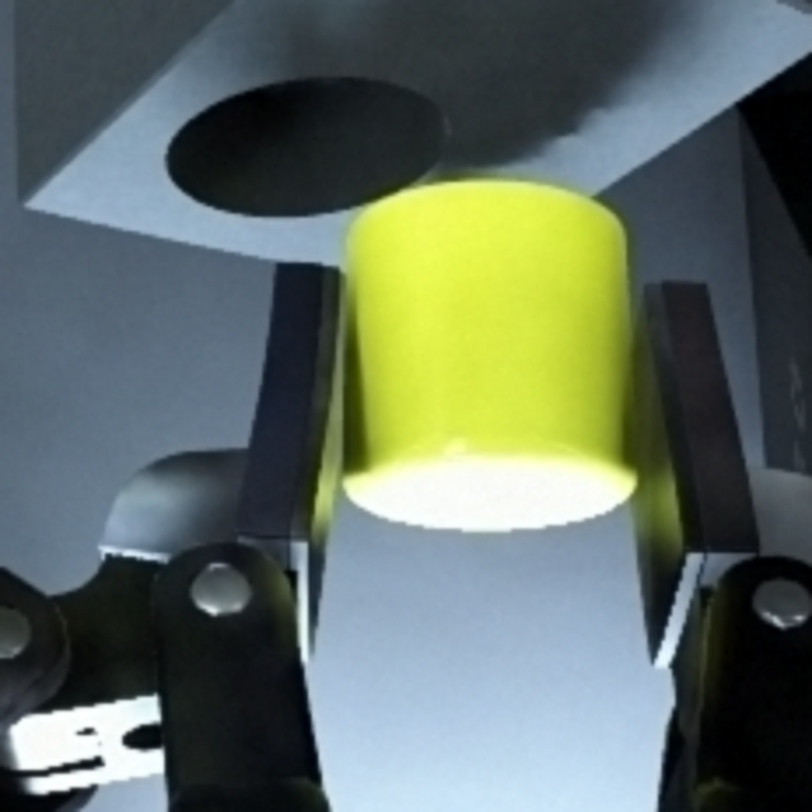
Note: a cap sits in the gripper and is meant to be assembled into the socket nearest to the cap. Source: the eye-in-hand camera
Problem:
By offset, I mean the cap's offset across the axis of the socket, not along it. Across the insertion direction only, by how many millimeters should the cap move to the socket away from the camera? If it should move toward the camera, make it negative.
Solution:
-5 mm

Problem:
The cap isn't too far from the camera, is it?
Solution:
Yes, it is.

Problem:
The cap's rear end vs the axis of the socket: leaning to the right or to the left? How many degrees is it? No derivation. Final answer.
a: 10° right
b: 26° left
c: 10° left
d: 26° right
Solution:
c

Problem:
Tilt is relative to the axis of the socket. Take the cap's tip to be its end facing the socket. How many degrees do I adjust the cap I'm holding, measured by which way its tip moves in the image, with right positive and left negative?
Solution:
-10°

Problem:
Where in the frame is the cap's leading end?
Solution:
[486, 242]

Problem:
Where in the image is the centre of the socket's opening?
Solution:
[308, 153]

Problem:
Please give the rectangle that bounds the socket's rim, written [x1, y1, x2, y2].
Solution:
[165, 77, 448, 217]

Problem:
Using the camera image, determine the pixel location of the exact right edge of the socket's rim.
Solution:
[449, 129]

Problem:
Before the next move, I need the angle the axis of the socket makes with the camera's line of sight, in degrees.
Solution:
61°

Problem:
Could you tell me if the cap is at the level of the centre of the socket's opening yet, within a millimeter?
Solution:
No

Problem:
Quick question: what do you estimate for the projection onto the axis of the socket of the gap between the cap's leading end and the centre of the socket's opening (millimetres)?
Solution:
12 mm

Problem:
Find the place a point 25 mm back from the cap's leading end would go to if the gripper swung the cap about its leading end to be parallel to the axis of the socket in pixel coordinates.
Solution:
[533, 453]

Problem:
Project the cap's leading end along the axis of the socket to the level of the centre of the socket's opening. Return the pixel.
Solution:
[466, 148]
